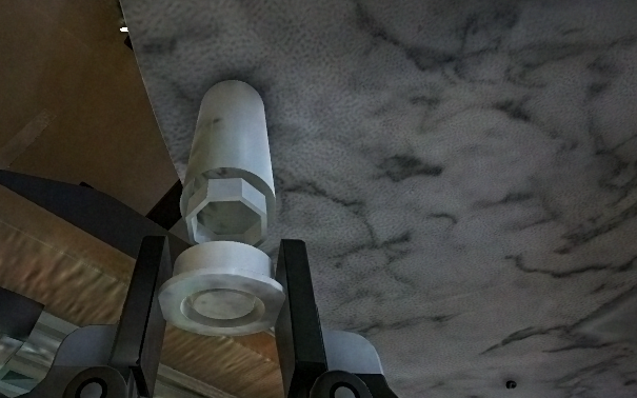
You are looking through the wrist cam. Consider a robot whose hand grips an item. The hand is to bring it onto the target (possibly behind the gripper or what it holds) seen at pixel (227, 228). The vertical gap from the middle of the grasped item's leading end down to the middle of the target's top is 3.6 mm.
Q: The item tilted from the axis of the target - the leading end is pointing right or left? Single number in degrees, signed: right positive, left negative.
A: -0.5
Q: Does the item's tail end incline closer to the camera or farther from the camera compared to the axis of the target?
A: Farther
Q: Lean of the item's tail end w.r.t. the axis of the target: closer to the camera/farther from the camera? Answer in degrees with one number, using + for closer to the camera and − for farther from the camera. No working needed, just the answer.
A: -11.2
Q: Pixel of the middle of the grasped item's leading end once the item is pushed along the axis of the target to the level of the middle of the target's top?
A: [224, 260]
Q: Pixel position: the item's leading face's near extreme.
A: [225, 240]
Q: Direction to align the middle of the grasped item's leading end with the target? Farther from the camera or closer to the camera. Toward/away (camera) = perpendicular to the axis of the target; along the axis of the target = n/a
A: Closer
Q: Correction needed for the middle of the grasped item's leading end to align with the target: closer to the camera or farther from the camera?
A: Closer
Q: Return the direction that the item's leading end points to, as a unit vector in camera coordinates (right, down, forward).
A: [0.01, -0.76, 0.65]
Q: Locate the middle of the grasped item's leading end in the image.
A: [224, 270]
